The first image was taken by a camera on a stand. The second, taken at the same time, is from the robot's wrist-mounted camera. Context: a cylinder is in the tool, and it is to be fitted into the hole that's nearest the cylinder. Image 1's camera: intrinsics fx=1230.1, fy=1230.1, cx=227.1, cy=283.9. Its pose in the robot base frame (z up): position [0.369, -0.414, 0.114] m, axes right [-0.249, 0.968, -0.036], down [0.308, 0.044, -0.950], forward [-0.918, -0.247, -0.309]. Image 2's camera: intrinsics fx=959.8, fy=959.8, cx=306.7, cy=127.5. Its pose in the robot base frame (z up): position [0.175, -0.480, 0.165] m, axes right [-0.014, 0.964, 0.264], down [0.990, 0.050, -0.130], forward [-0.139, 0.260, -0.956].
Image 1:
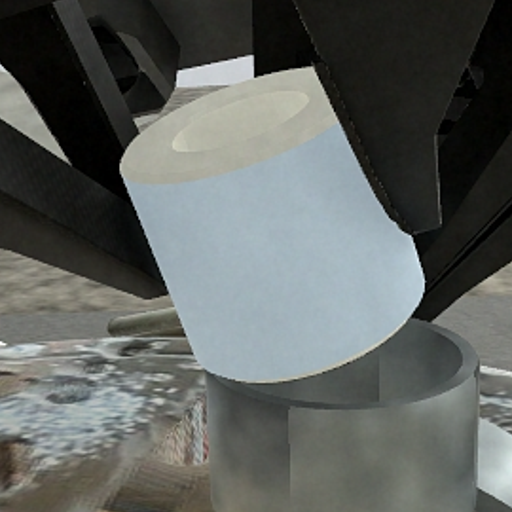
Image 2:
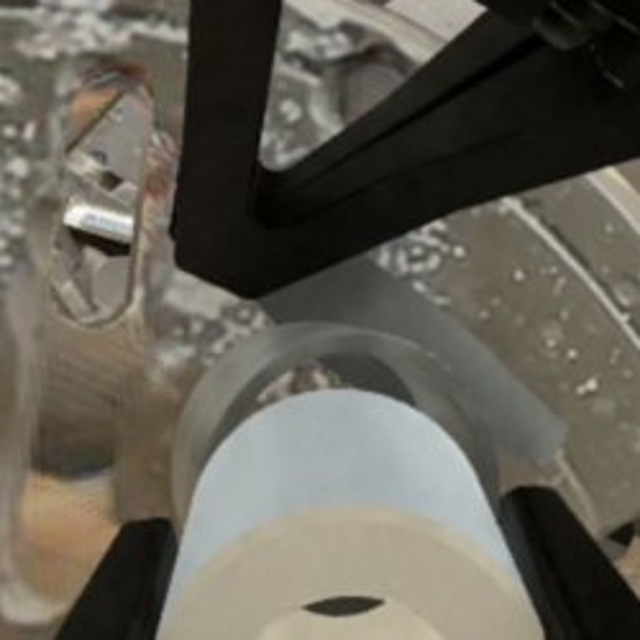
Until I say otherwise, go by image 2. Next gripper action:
Tilt the cylinder's tail end 15° right and 11° toward the top of the picture, pivoting on its leading end. Move the cylinder 4 mm right and 2 mm toward the top of the picture. Then slide it straight in.
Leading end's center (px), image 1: (310, 320)
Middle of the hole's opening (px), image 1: (341, 355)
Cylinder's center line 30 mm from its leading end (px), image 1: (243, 131)
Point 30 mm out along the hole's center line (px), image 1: (339, 153)
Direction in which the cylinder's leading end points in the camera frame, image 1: [0.33, 0.86, 0.40]
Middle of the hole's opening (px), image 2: (355, 495)
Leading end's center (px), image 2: (338, 531)
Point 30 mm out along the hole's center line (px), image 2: (454, 571)
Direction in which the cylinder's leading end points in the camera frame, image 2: [0.00, -0.05, 1.00]
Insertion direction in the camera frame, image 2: [-0.26, 0.13, 0.96]
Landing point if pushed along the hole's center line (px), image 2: (323, 517)
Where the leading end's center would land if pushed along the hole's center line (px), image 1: (310, 359)
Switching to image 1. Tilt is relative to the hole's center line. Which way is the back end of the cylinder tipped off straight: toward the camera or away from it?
The back end is tipped toward the camera.
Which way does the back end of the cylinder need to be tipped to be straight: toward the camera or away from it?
The back end needs to be tipped away from the camera.
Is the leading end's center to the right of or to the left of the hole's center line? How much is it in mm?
Left, 4 mm
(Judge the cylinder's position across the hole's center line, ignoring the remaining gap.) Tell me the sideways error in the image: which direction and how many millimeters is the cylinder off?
Left, 4 mm
